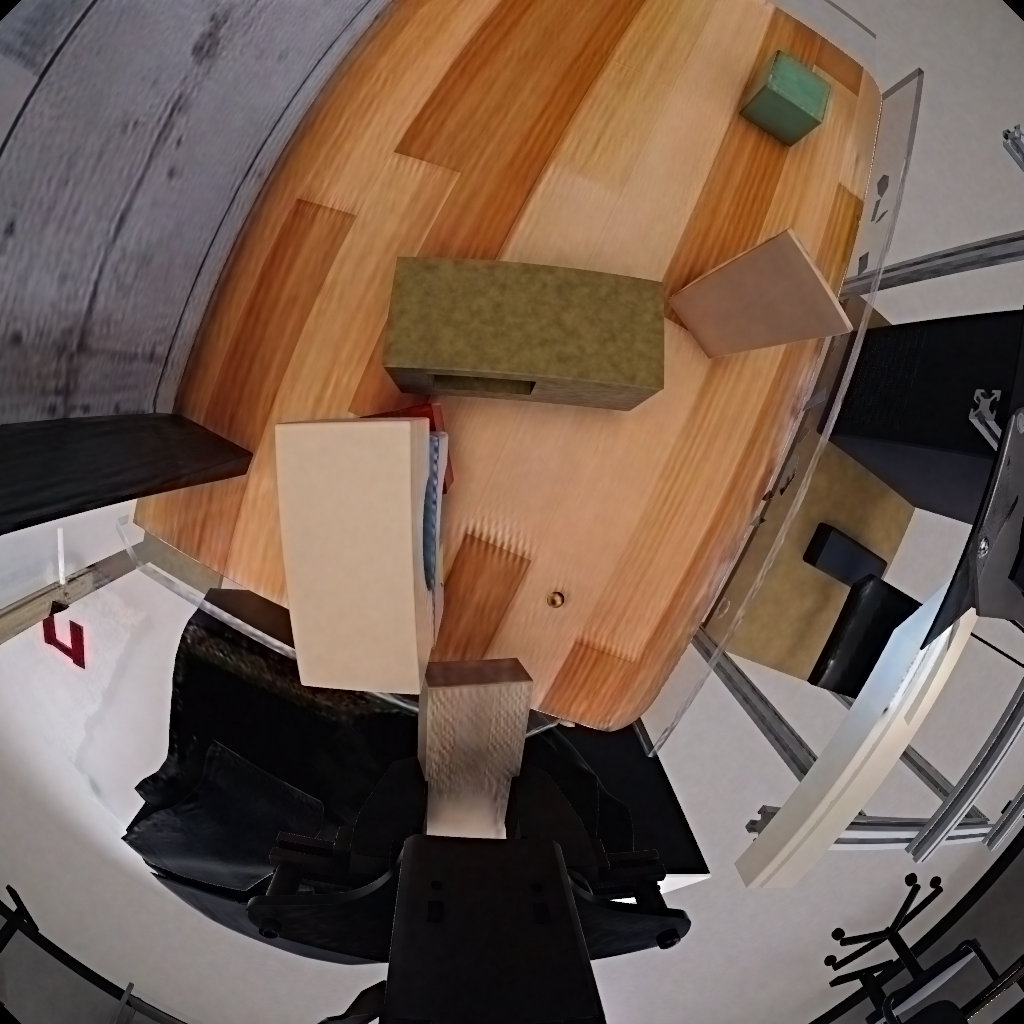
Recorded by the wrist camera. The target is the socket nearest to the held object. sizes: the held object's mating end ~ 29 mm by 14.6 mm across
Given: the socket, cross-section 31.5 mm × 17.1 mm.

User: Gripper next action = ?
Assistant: Swing the held object's back end 11° closer to the camera, pivoting on its leading end. Roll it 16° counterclockwise, as seen from its back end. Shift the held object 4.1 mm left and 14.9 mm farther from the camera. Then guide it straight in.

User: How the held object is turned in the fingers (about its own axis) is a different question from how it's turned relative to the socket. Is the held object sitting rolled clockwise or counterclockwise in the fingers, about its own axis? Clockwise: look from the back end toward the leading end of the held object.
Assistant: Clockwise

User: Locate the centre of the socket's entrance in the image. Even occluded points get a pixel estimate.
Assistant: [481, 384]

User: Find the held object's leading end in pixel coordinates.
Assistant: [475, 671]

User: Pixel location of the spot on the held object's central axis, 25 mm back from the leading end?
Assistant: [469, 741]

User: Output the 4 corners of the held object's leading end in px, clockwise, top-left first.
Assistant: [419, 660], [516, 656], [534, 681], [428, 688]

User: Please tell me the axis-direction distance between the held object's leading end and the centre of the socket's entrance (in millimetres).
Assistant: 82.0

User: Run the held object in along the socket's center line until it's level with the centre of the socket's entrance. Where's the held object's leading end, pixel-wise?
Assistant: [496, 372]

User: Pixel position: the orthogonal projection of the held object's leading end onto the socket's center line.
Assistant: [462, 654]

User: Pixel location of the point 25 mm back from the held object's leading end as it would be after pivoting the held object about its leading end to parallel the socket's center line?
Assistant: [471, 750]
